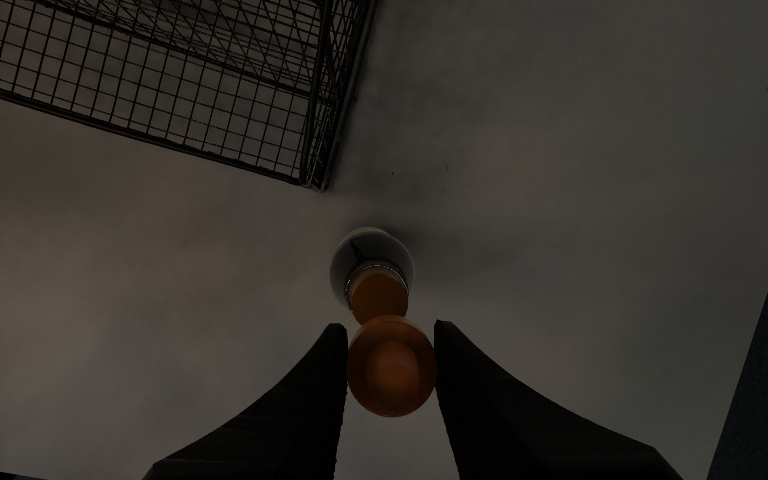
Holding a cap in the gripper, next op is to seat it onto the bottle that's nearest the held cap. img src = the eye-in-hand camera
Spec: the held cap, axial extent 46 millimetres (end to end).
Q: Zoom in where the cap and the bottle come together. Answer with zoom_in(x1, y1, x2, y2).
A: zoom_in(240, 140, 580, 480)
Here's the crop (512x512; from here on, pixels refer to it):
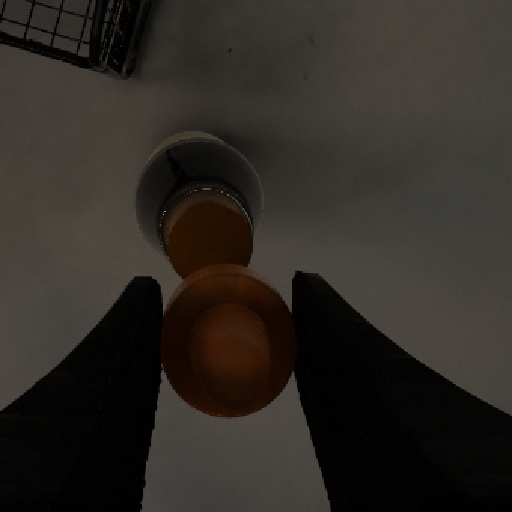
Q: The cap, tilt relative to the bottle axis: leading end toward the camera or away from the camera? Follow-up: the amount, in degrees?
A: Away, 15°
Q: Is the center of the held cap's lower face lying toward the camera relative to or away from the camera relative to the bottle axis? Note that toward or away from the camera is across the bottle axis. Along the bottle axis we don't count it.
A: Away
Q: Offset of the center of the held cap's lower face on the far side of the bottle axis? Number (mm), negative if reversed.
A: 14
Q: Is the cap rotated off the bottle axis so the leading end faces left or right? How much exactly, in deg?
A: 0°
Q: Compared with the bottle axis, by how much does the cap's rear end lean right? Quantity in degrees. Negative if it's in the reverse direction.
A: 0
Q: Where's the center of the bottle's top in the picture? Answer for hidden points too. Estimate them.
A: [210, 246]
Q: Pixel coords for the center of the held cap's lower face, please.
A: [225, 327]
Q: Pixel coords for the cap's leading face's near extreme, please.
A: [210, 264]
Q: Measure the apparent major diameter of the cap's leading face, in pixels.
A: 131 px
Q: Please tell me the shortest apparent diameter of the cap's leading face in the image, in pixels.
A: 125 px
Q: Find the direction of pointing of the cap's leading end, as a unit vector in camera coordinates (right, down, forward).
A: [-0.02, 0.16, 0.99]
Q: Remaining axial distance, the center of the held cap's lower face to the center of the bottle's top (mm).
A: 23 mm
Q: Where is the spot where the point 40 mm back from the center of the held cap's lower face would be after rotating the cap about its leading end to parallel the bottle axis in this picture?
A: [249, 428]
